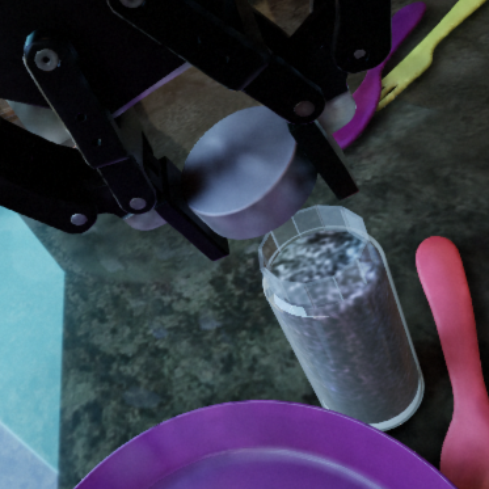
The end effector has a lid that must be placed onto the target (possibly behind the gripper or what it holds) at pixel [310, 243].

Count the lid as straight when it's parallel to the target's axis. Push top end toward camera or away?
away
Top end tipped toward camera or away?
toward
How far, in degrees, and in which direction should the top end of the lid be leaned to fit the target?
12° to the right
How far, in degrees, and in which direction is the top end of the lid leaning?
12° to the left
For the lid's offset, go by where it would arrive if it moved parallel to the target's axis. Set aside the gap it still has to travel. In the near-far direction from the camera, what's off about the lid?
It's too far from the camera.
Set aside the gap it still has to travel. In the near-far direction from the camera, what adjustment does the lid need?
Move it nearer the camera.
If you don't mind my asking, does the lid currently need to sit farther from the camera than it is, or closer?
closer
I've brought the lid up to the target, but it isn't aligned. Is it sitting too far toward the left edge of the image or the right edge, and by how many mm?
The left edge, 8.1 mm
